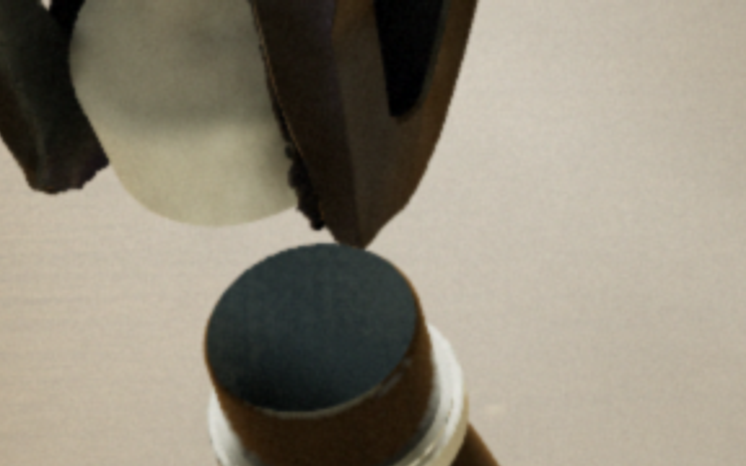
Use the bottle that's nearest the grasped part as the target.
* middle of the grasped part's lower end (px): [243, 110]
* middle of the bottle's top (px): [310, 326]
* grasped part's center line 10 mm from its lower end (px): [216, 54]
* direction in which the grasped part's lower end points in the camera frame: [0.31, 0.54, 0.78]
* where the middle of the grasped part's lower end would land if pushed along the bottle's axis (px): [310, 324]
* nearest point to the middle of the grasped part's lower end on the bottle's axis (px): [243, 113]

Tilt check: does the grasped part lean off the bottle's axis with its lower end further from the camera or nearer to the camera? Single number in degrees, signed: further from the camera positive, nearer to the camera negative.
1

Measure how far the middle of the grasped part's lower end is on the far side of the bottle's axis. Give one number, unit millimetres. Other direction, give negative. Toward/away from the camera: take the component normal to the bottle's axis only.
0.3

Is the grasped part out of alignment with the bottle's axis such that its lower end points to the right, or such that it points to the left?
right

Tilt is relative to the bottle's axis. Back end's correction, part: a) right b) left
a
